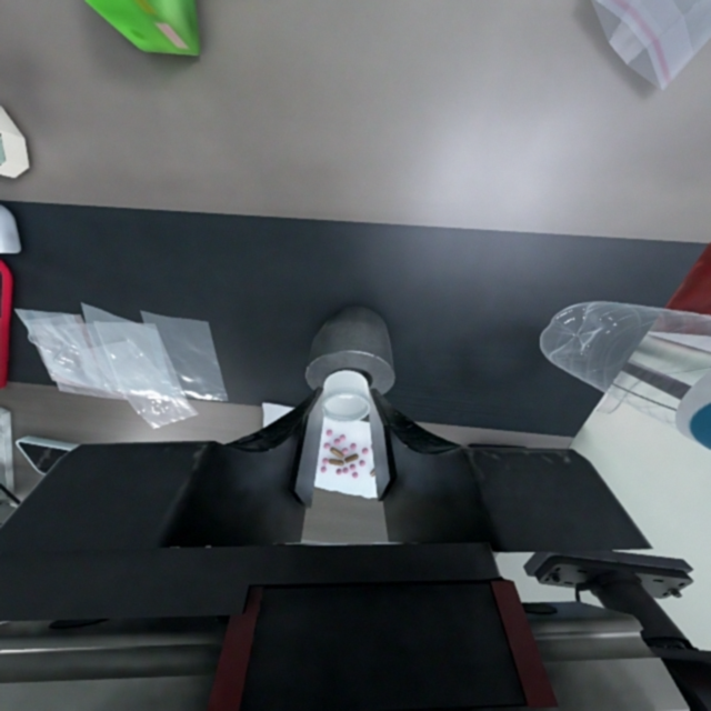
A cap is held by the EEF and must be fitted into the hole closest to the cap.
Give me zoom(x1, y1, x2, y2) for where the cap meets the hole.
zoom(270, 330, 390, 450)
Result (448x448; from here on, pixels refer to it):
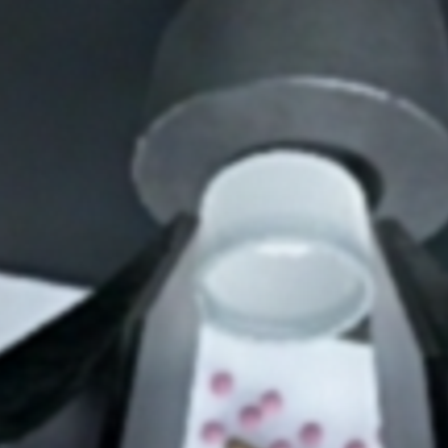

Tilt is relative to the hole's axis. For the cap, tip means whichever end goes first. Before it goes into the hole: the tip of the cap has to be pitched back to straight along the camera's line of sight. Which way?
Toward the lens

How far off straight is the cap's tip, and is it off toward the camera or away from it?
8°, away from the camera

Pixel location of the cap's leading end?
(283, 204)

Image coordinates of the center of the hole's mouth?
(300, 191)

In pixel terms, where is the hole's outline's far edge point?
(297, 235)

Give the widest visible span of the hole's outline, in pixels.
168 px

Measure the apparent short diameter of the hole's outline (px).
93 px

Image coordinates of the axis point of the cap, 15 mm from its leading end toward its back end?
(282, 268)

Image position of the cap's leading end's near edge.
(285, 146)

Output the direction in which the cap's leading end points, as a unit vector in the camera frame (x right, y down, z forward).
[-0.02, -0.65, 0.76]

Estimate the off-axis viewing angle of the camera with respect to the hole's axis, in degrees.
56°

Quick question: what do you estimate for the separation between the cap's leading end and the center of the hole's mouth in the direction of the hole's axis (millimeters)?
3.5 mm

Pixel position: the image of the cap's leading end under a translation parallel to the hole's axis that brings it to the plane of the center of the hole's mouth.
(284, 189)
